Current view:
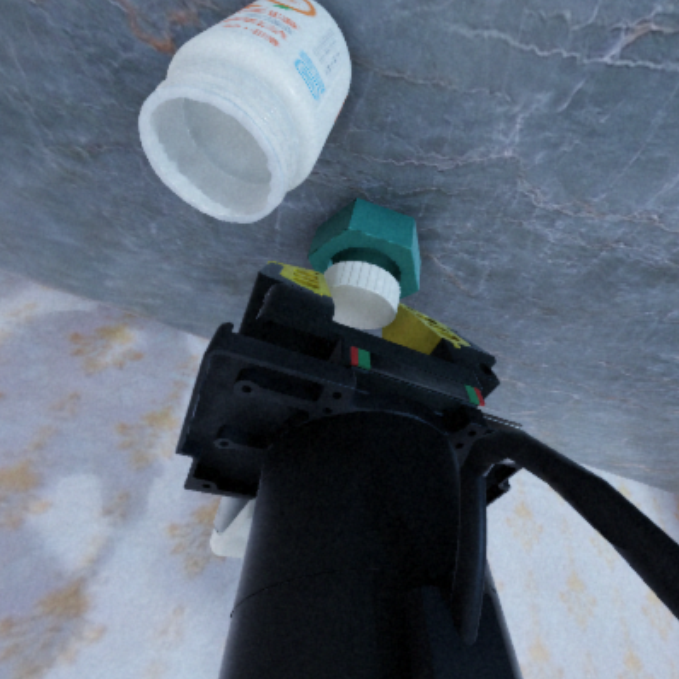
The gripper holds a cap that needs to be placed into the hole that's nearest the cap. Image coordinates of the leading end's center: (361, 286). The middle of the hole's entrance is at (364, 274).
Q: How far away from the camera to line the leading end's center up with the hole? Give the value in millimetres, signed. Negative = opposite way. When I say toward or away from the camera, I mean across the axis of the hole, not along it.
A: 6.9
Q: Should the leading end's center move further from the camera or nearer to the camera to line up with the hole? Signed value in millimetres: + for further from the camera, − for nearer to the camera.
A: 6.9
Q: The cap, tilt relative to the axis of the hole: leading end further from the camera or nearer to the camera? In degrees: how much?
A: Nearer, 5 degrees
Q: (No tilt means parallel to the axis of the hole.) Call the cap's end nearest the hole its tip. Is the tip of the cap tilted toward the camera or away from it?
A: toward
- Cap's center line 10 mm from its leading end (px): (357, 302)
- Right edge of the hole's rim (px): (400, 282)
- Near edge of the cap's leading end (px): (366, 262)
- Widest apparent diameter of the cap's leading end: 78 px
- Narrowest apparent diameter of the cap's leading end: 45 px
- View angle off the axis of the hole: 48 degrees
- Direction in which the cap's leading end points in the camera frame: [0.18, -0.83, 0.53]
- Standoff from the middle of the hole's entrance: 15.1 mm
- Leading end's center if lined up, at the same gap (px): (360, 294)
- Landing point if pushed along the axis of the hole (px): (365, 266)
